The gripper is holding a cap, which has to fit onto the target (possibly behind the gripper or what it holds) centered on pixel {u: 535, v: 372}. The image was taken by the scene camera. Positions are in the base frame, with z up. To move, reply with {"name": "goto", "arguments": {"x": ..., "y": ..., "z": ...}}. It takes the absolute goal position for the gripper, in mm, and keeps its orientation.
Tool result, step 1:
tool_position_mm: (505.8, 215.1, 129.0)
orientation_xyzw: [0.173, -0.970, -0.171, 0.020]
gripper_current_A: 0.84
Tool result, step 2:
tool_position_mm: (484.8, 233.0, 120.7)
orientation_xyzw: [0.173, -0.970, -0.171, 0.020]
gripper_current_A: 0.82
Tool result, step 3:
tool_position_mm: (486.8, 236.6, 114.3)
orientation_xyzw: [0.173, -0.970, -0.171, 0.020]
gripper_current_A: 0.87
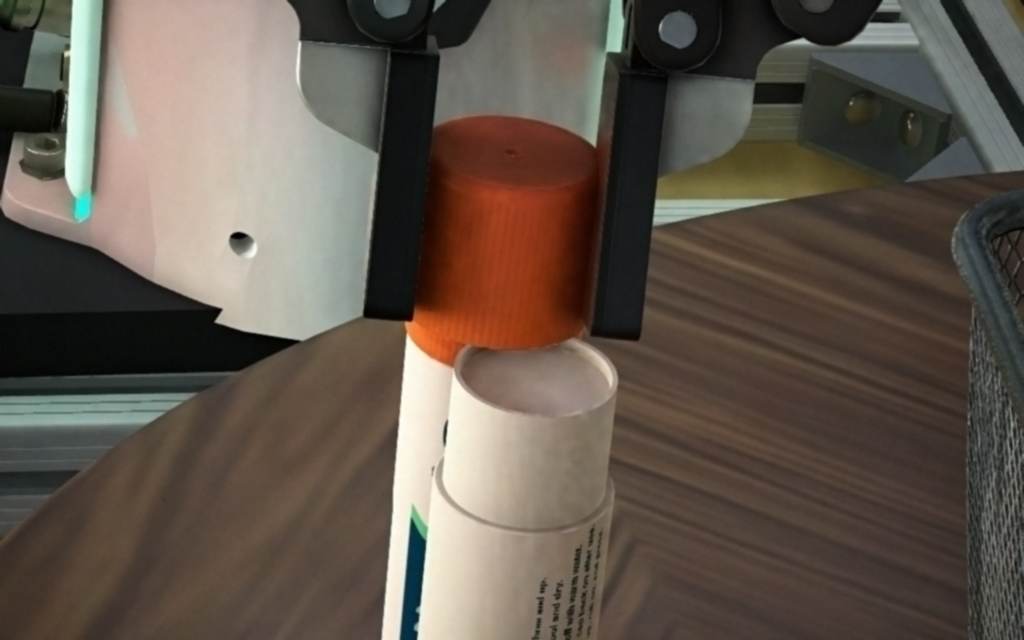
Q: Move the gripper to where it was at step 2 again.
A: {"name": "goto", "arguments": {"x": 484.8, "y": 233.0, "z": 120.7}}
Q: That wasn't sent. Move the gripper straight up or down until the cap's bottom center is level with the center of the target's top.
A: {"name": "goto", "arguments": {"x": 486.8, "y": 236.6, "z": 104.1}}
